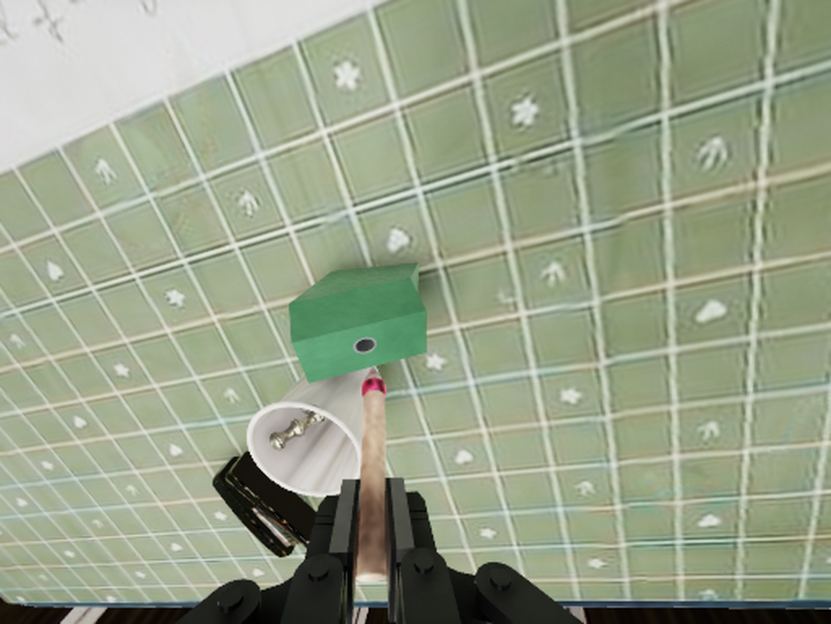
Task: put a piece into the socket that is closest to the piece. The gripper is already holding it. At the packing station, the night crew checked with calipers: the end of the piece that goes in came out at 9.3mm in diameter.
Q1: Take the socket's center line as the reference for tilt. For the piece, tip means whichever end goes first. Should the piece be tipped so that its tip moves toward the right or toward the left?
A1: Its tip should move toward the left.

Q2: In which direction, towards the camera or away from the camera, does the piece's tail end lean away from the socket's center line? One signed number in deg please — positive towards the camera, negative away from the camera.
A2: 3

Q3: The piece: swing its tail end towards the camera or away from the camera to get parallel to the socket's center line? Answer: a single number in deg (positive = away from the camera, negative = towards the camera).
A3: 3

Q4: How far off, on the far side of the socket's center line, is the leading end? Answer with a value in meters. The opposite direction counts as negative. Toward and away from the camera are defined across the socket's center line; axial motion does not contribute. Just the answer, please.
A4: 0.0050

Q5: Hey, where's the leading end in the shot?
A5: (372, 366)

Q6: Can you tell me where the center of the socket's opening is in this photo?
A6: (365, 345)

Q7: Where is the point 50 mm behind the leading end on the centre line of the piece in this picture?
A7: (372, 457)

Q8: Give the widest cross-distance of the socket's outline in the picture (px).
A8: 19 px

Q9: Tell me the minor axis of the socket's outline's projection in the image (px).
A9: 12 px

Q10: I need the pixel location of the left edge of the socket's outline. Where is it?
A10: (355, 348)

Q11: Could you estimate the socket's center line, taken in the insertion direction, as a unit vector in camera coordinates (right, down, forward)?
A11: [-0.30, -0.66, 0.69]

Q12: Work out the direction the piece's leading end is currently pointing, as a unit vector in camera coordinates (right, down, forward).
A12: [-0.09, -0.66, 0.74]

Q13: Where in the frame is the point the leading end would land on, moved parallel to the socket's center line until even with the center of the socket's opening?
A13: (368, 350)
